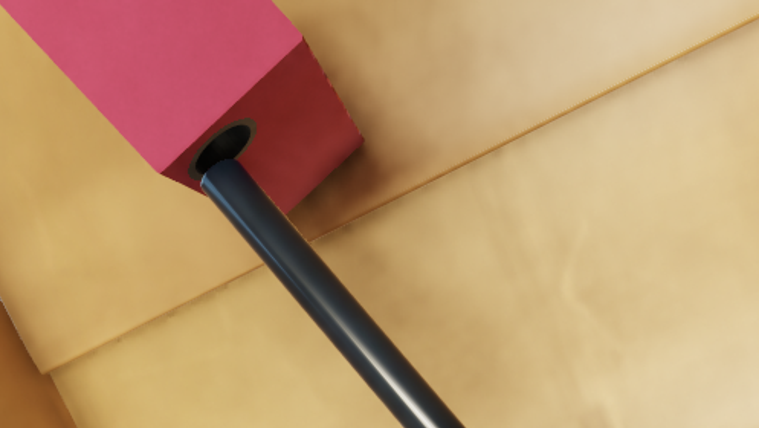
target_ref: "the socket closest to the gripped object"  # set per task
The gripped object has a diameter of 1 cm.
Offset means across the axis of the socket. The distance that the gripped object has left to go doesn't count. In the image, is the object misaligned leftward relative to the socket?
Yes

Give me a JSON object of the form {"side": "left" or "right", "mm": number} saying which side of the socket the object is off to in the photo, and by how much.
{"side": "left", "mm": 4.2}

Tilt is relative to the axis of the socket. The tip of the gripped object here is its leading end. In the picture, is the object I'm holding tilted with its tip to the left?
No

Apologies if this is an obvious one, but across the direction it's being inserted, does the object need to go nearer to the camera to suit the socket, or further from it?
nearer

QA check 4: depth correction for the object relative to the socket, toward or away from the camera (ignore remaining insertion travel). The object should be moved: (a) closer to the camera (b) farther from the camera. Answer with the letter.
a

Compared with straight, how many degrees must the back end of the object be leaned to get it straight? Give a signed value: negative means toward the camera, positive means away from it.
+8.6°

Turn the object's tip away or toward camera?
toward

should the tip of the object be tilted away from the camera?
no
